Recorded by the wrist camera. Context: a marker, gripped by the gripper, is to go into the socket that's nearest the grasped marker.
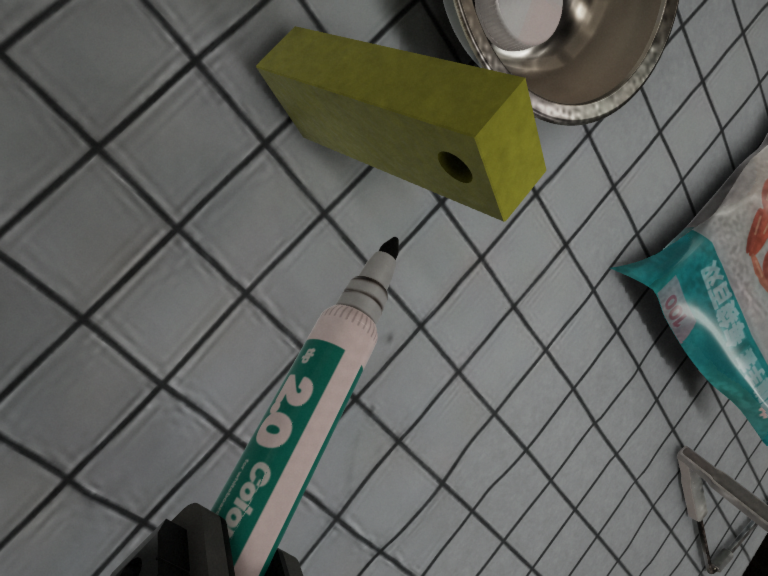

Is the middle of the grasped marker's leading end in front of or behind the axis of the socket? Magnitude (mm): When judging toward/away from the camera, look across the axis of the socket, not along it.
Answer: Behind, 2.2 mm
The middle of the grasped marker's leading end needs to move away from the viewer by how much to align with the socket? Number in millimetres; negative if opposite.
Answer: -2.2
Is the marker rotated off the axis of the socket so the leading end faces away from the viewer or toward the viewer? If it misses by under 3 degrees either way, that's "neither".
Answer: Away
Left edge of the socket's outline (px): (438, 153)
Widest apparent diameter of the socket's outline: 43 px
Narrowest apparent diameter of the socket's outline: 19 px
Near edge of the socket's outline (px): (461, 160)
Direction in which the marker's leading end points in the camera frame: [0.39, -0.78, 0.49]
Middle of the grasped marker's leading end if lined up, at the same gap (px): (396, 235)
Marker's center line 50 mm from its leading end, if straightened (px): (279, 375)
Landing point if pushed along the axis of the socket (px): (453, 170)
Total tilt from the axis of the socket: 21.7 degrees
